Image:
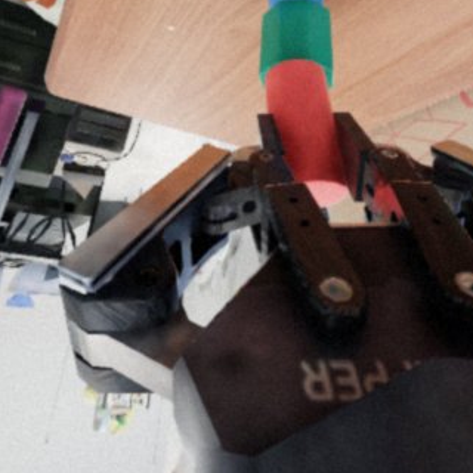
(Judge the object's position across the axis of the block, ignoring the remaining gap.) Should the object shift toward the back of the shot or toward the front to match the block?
Toward the back
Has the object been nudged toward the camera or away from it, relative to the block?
Toward it
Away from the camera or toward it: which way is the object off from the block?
toward
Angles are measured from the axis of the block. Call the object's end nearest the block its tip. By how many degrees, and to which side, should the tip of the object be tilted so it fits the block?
5° to the right
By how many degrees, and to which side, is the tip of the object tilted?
5° to the left
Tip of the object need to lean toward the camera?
Yes
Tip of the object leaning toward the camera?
No
